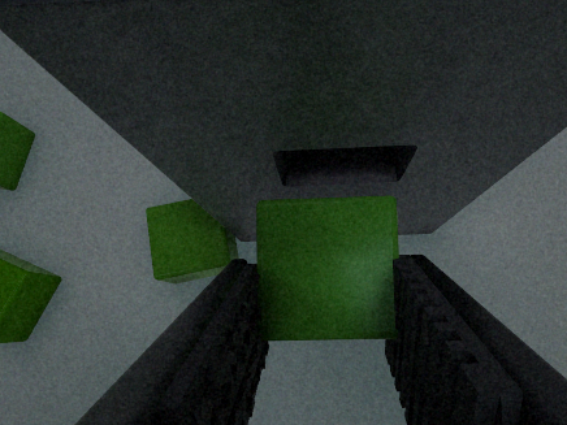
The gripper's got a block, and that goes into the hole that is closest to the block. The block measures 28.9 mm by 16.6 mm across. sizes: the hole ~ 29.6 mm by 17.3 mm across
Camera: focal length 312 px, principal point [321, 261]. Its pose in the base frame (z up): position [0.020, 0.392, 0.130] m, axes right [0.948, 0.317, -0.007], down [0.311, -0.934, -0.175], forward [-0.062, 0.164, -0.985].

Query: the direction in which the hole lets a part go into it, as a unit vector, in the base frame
[-0.36, 0.93, 0.00]

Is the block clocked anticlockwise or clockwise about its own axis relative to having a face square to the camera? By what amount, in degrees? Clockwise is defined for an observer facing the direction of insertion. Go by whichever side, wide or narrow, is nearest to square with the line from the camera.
anticlockwise, 1°

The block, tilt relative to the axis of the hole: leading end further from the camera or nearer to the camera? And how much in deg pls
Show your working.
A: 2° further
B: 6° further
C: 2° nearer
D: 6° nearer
If it were straight, the block would be seen about 70° from end-on
It's seen about 76° from end-on
Its rear end leans 76 - 70 = 6° further from the camera, so its leading end points nearer to the camera
Answer: D

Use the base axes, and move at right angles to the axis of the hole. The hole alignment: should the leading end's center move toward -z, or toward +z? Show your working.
Move to the right ≈ 4.1 mm, along [0.93, 0.35, 0.06]
Move further from the camera ≈ -1.5 mm, along [0.05, 0.02, -1.00]
z: 4.1 × 0.06 + -1.5 × -1.0 = 1.7 mm
Answer: +z

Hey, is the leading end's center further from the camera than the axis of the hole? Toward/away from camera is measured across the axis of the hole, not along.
yes

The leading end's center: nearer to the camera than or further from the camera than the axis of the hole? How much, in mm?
further, 1.5 mm

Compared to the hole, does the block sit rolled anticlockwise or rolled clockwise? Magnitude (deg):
anticlockwise, 2°

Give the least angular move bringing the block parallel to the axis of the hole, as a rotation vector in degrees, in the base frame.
[-6, -2, 1]
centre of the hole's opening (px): [343, 168]
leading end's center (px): [326, 205]
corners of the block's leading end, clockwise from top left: [254, 198], [398, 193], [384, 211], [271, 215]
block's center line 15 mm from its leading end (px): [328, 271]
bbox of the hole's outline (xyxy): [271, 144, 419, 186]
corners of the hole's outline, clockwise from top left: [271, 151], [419, 144], [399, 181], [283, 186]
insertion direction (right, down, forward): [-0.04, -0.98, 0.18]
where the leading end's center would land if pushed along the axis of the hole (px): [325, 172]
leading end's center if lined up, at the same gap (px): [344, 202]
